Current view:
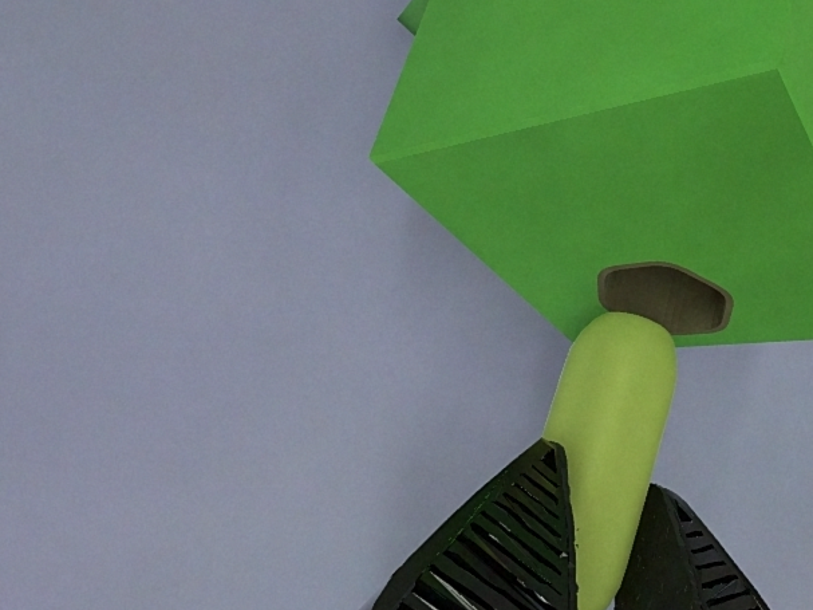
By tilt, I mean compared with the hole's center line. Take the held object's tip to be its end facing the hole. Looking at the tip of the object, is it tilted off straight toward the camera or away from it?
Toward
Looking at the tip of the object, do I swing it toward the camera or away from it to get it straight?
Away
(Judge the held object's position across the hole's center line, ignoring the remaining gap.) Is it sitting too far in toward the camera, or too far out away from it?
Too far out away from it
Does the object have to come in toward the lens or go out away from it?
in
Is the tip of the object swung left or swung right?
It's swung right.
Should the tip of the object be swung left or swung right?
It should be swung left.
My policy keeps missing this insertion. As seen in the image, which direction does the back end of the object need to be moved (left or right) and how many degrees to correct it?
Right, 3.3 degrees
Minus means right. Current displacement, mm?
3.9 mm
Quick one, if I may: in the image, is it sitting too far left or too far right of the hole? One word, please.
left
